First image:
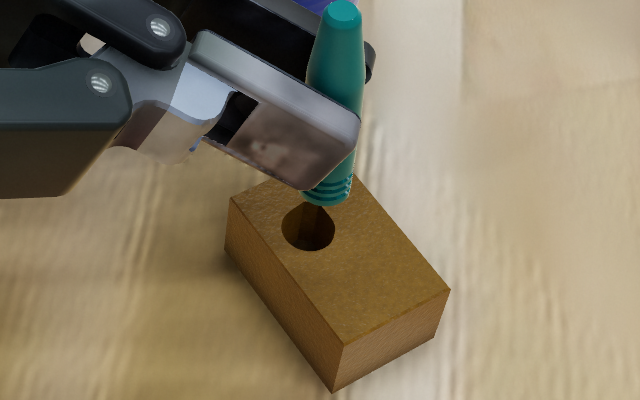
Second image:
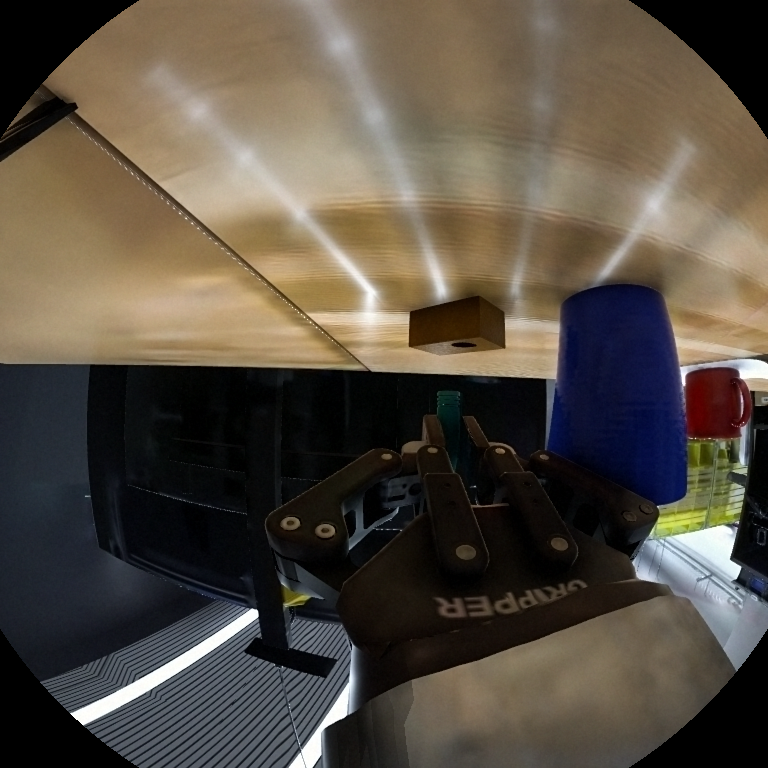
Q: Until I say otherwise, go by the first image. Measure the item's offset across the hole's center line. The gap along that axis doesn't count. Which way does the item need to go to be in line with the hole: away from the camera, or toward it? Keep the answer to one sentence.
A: It needs to go away from the camera.
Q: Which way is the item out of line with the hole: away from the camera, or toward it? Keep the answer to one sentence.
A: It is out of line toward the camera.
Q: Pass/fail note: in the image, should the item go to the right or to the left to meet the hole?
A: To the left
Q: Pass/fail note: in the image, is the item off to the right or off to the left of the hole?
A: Off to the right
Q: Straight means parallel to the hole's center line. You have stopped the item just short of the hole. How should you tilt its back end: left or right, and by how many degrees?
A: Right, 3°
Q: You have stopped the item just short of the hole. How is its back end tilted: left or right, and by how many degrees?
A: Left, 3°
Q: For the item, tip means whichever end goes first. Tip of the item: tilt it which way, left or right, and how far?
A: 3° to the left
